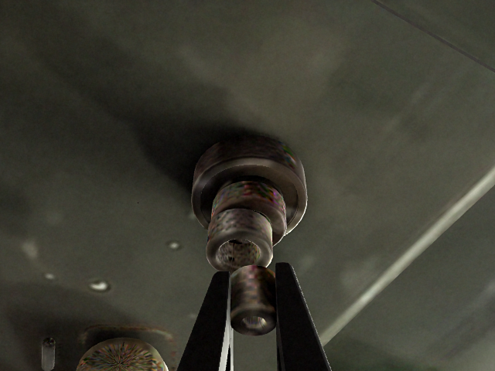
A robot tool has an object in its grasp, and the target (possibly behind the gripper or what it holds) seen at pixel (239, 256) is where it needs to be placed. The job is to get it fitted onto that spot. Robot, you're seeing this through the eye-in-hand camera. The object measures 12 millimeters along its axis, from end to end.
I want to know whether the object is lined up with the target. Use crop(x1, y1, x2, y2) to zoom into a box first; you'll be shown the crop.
crop(180, 181, 370, 371)
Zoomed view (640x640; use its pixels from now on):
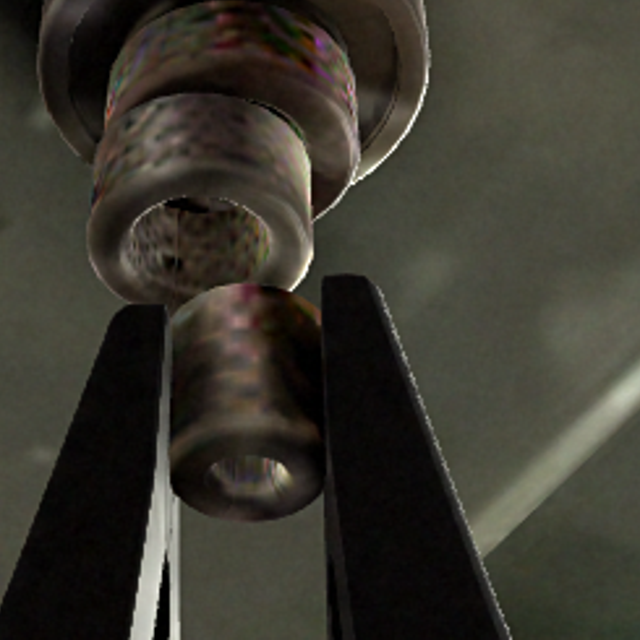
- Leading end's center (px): [248, 327]
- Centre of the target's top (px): [200, 254]
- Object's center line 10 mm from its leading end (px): [249, 451]
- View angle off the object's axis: 53 degrees
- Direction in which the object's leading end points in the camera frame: [0.00, -0.69, 0.72]
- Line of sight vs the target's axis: 46 degrees
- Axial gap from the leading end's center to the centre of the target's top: 4.7 mm
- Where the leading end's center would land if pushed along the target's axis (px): [247, 277]
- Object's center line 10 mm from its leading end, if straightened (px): [249, 443]

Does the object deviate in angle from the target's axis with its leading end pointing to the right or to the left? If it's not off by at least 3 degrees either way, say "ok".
ok

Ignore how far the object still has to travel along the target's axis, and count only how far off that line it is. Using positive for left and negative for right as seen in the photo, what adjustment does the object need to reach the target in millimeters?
+3.4 mm

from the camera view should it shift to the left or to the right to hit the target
to the left

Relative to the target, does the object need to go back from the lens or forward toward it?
Forward toward the lens, 2.3 mm.

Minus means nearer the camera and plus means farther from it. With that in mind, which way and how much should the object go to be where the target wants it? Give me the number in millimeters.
-2.3 mm

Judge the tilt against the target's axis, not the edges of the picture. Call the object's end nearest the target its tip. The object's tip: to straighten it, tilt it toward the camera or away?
Away, by 5°.
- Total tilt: 5 degrees
